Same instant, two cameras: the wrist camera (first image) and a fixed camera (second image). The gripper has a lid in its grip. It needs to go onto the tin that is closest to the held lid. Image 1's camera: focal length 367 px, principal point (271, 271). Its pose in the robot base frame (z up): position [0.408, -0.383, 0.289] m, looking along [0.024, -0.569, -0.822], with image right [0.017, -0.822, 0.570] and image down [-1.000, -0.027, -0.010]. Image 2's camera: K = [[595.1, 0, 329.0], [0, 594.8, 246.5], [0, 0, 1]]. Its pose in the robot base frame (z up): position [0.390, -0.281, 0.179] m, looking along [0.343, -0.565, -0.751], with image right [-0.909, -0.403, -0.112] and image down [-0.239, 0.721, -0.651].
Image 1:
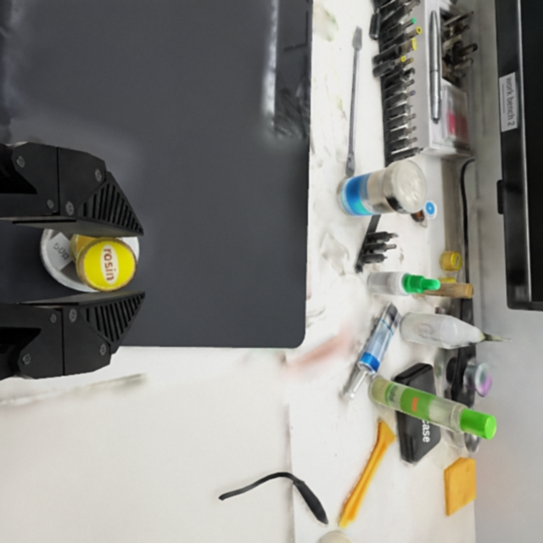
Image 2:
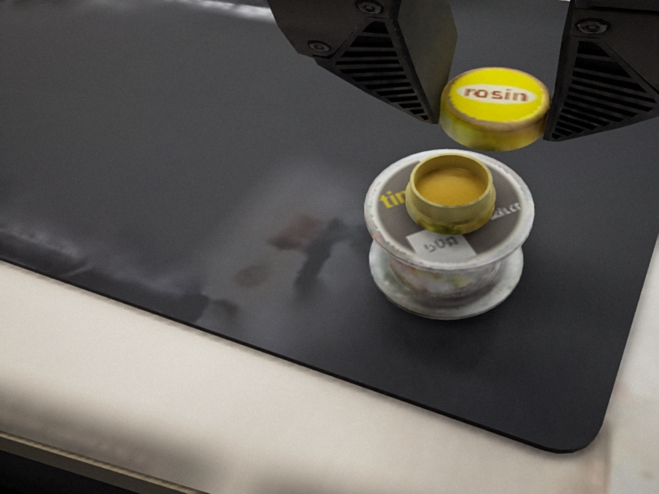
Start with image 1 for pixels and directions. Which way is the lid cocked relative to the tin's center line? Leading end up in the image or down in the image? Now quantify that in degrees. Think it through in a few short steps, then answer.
Leading end at (105, 264)
10 mm back along its center line: (110, 264)
If it were straight, that would be at (109, 264)
The difference has a component of 0.2 px down in the image
At about 1.87 px/mm, that's 0.2 / 1.87 = 0.1 mm
Its rear end leans asin(0.1 / 10) = 1° that way, so its leading end points up in the image
Answer: up, 1°
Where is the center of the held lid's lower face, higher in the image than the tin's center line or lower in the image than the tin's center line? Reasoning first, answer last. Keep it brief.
Leading end at (105, 264), tin at (98, 247)
Gap along the axis ≈ 27.4 mm
Pushed straight on, it lands at (97, 265)
Its miss has a component of 18.3 px down in the image
Scale that way ≈ 1.62 px/mm
Offset = 18.3 / 1.62 = 11.3 mm
Answer: lower
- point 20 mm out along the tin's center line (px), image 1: (104, 245)
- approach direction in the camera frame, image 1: [-0.57, 0.01, 0.82]
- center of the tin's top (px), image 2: (450, 179)
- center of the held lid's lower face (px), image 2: (492, 117)
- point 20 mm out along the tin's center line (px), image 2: (453, 130)
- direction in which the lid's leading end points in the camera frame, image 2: [0.10, 0.66, 0.74]
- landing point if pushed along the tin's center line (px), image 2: (484, 187)
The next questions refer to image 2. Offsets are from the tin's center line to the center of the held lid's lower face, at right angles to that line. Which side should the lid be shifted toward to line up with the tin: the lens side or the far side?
the far side
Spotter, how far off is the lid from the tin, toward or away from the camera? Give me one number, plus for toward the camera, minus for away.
+2.9 mm
